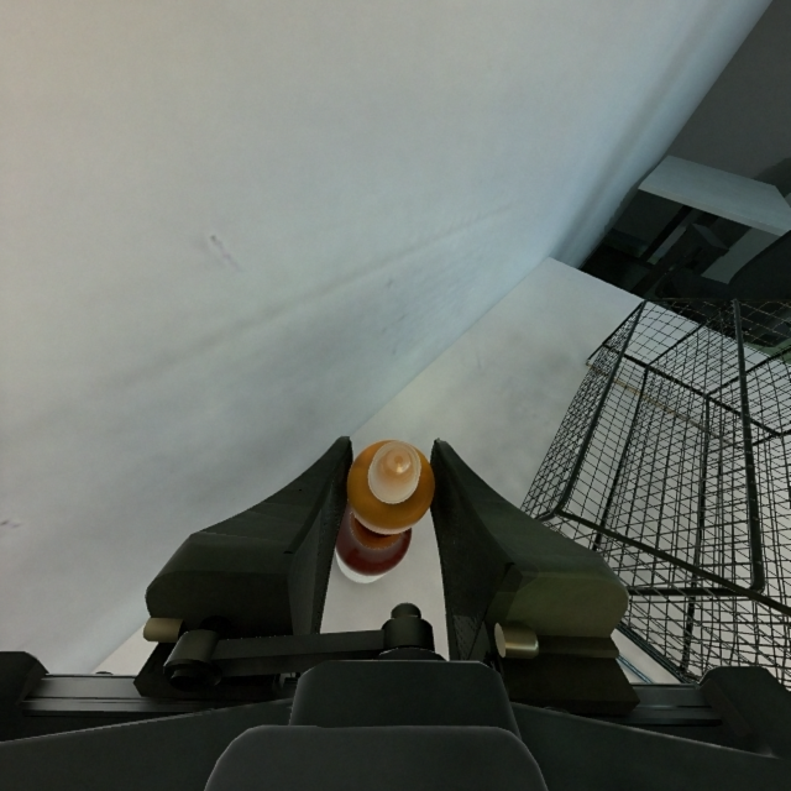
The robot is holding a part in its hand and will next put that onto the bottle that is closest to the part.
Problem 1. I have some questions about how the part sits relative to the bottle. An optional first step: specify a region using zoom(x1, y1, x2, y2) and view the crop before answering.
zoom(240, 390, 440, 590)
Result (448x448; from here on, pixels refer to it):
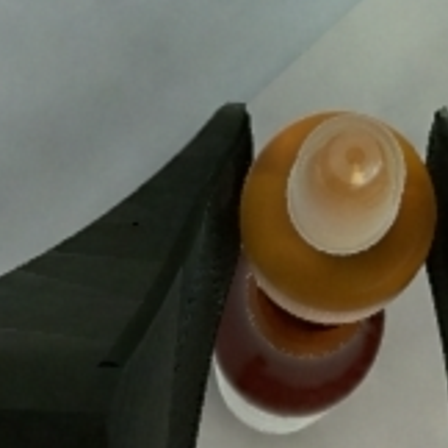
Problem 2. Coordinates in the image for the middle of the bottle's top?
[316, 269]
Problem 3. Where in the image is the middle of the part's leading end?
[334, 220]
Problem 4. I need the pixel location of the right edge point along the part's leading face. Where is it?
[424, 223]
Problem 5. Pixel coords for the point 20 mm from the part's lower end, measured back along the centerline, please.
[339, 196]
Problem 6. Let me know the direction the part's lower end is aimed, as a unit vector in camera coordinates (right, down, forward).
[-0.06, 0.48, 0.87]
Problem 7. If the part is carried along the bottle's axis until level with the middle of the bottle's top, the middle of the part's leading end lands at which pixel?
[316, 269]
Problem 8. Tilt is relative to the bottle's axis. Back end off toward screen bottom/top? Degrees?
Toward screen bottom, 8°
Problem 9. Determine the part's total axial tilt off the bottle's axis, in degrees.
9°
